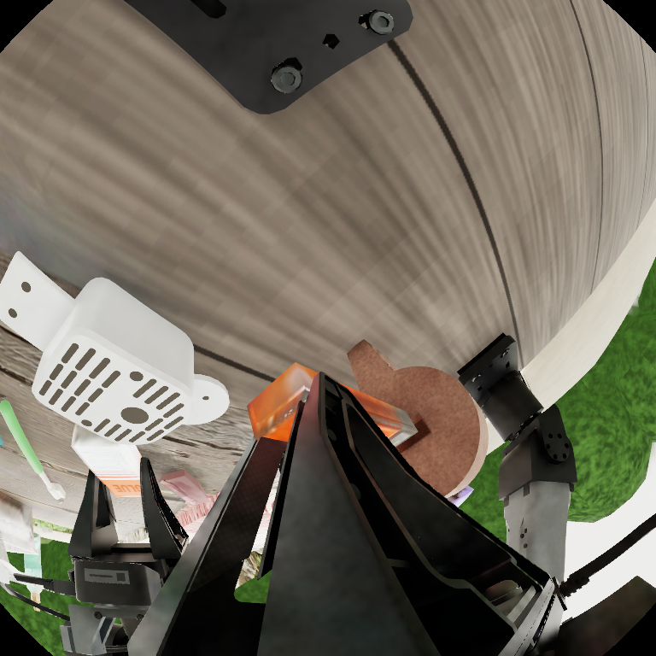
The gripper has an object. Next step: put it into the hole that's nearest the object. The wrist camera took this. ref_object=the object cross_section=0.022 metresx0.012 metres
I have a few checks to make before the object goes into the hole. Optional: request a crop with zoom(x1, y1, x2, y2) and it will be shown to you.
zoom(340, 400, 440, 500)
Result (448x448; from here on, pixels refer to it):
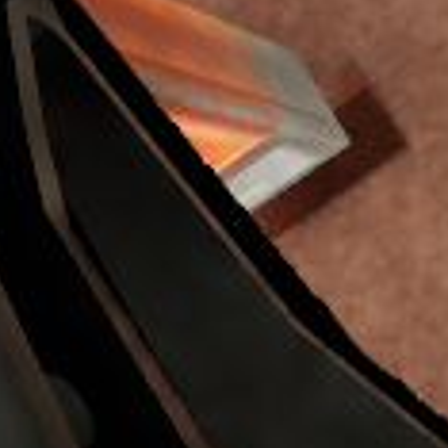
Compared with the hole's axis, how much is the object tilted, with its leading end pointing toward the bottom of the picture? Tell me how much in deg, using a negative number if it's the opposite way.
-1
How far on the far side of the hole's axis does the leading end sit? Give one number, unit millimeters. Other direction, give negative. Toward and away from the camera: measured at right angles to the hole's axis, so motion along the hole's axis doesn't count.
1
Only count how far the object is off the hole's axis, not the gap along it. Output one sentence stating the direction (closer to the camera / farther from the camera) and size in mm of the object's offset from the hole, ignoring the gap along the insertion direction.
The object is 1 mm farther from the camera.
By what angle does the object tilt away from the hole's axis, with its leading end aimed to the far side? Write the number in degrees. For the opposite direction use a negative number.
0
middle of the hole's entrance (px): (301, 158)
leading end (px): (241, 155)
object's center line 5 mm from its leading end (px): (221, 151)
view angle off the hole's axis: 23°
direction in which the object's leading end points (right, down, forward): [0.60, 0.40, 0.70]
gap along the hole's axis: 13 mm
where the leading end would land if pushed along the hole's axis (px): (285, 168)
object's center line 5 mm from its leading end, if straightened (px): (221, 149)
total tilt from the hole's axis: 1°
